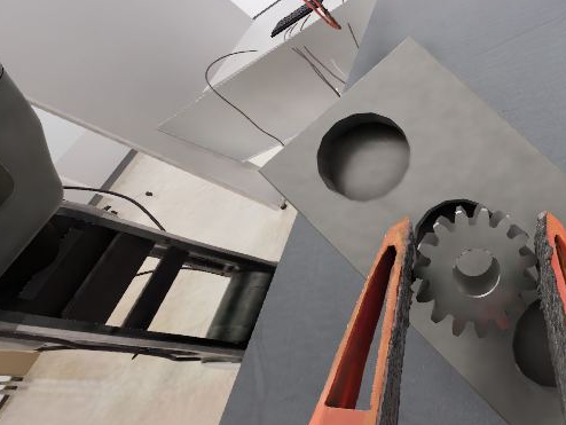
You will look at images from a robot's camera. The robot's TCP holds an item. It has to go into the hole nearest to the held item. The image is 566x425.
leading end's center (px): [473, 256]
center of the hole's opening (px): [458, 246]
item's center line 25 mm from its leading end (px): [476, 272]
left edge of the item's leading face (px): [420, 257]
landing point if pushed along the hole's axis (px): [472, 253]

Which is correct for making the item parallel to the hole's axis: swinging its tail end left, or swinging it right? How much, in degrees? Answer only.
left, 1 deg

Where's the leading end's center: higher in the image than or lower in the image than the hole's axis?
lower

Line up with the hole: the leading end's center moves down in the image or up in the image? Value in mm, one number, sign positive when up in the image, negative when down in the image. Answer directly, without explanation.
3

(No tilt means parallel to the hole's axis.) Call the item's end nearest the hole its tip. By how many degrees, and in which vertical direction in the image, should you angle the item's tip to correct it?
9° down

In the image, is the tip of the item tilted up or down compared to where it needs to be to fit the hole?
up

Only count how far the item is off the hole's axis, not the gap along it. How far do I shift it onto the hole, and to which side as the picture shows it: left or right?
7 mm to the left

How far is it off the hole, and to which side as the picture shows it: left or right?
7 mm to the right
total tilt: 9 deg
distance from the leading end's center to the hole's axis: 7 mm
